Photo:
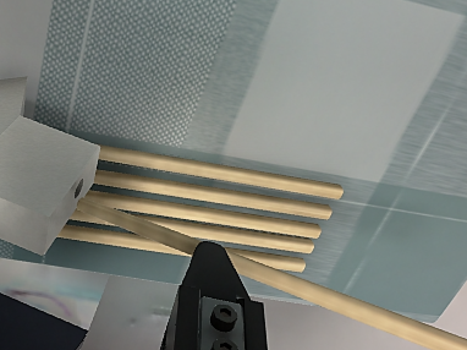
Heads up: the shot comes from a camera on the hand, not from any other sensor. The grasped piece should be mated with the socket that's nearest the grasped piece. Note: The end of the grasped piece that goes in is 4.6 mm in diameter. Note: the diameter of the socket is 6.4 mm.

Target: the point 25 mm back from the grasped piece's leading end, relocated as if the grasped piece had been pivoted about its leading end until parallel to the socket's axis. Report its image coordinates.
[155, 233]
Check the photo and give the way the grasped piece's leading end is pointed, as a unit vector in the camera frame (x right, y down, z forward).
[-0.93, -0.33, 0.17]
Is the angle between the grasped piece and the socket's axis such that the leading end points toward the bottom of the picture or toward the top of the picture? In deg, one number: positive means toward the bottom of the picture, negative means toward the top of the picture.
1
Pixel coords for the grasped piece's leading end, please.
[78, 202]
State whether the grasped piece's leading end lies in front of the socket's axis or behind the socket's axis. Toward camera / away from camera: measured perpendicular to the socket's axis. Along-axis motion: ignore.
in front
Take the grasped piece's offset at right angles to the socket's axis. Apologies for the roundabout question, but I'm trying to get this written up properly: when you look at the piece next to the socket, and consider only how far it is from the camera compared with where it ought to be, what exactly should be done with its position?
Move it farther from the camera
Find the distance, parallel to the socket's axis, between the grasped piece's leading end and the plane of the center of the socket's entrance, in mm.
2.1 mm
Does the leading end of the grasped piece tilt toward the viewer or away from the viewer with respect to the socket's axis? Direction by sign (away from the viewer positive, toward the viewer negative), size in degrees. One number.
4
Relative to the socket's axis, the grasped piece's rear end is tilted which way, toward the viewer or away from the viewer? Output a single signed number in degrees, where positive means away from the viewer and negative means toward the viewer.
-4
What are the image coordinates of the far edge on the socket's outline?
[81, 189]
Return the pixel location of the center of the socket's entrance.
[78, 188]
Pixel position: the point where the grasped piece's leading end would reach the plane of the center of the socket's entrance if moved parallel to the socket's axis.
[71, 200]
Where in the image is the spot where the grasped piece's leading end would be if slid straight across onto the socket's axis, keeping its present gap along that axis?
[85, 191]
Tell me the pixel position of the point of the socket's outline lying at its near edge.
[76, 187]
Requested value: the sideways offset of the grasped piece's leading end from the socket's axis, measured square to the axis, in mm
5.0 mm
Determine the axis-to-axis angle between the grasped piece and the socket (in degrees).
4 degrees
